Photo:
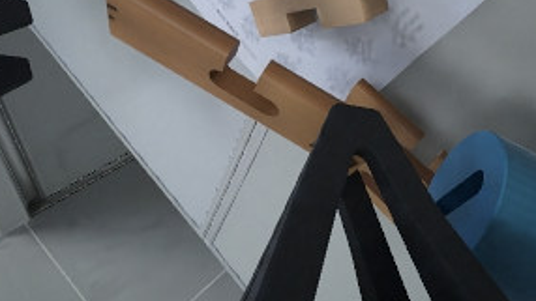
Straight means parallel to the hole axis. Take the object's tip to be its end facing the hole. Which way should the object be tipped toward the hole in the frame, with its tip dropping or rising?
rising

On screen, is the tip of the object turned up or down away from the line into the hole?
down

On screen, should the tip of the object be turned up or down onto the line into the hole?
up
